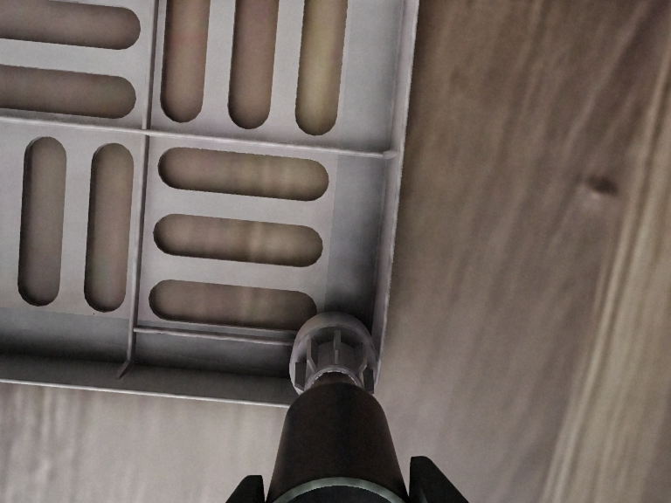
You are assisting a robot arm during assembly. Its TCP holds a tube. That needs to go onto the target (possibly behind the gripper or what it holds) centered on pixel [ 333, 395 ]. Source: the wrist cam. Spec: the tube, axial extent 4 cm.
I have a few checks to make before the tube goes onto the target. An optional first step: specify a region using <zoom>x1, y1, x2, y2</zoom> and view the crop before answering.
<zoom>220, 313, 410, 503</zoom>
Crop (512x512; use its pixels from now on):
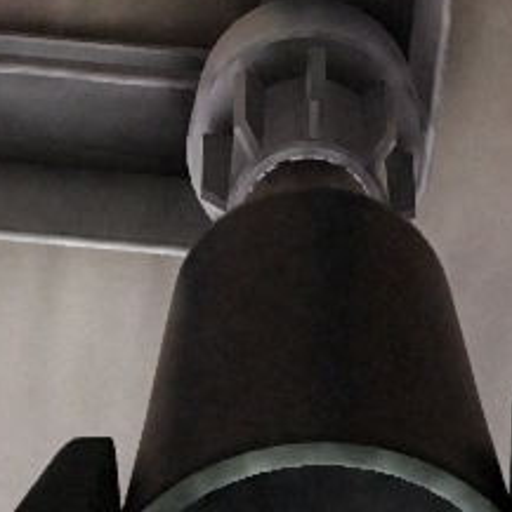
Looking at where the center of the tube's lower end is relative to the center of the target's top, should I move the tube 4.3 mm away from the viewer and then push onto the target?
Not yet. That move goes the wrong way. Tilt the tube's back end 8 degrees toward the viewer, pivoting on its leading end. Move the tube 4.3 mm toward the viewer. Then push it straight on.
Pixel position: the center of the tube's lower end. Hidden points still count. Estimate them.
[311, 306]
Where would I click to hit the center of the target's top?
[306, 222]
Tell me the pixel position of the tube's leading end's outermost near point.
[308, 177]
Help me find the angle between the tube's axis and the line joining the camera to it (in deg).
29 degrees
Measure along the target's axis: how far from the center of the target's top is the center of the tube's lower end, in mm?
8.2 mm
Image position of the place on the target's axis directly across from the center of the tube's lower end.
[307, 254]
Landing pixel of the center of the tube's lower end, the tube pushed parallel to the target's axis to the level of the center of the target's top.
[310, 270]
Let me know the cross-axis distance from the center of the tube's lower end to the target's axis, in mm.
4.4 mm
